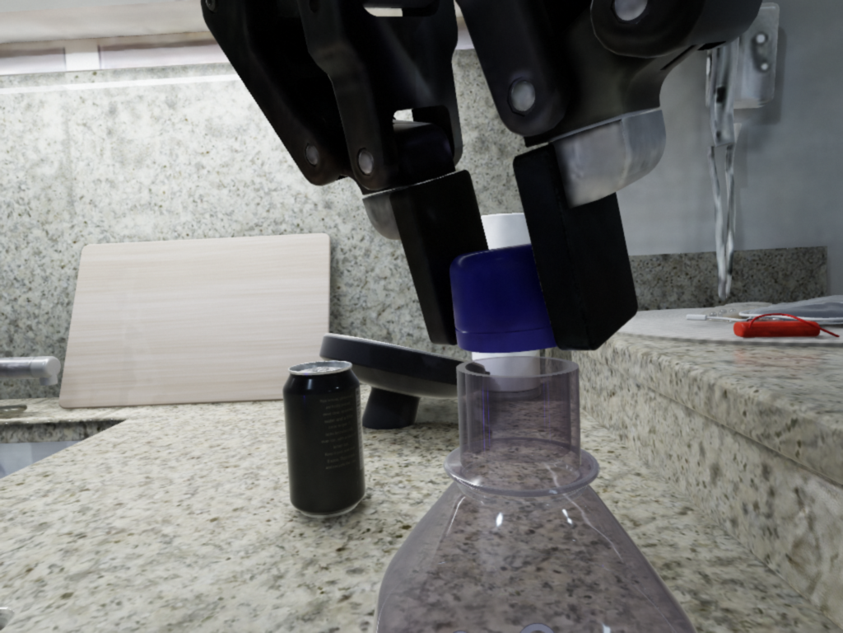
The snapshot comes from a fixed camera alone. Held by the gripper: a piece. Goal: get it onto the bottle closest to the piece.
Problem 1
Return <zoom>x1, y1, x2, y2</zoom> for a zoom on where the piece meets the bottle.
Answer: <zoom>400, 160, 670, 430</zoom>
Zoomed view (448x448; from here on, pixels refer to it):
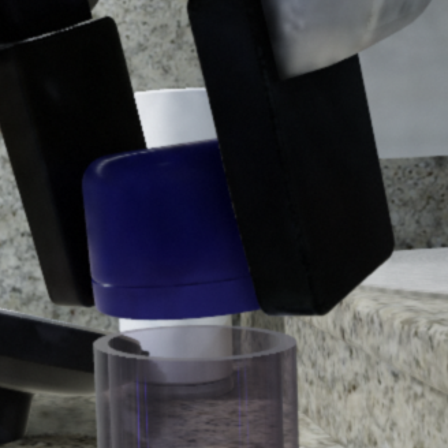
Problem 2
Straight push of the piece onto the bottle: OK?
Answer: No. Tilt the piece's top 5° to the right and 4° further from the camera, pivoting on its bottom. Shift the piece 2.1 mm to the left and 5.4 mm nearer to the camera. Then guide it straight on.
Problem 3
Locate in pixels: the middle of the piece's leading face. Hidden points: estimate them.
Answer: [208, 293]
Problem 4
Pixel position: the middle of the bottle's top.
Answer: [192, 341]
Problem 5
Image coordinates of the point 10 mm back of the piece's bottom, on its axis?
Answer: [198, 219]
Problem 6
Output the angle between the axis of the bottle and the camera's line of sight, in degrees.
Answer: 80
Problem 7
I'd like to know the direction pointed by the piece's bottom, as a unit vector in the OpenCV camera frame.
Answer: [0.15, 0.98, 0.12]
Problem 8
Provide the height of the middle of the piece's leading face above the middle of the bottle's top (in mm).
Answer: 5.3
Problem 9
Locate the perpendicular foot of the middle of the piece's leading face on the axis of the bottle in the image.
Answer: [191, 299]
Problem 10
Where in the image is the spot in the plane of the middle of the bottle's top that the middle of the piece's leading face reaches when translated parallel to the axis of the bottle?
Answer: [209, 333]
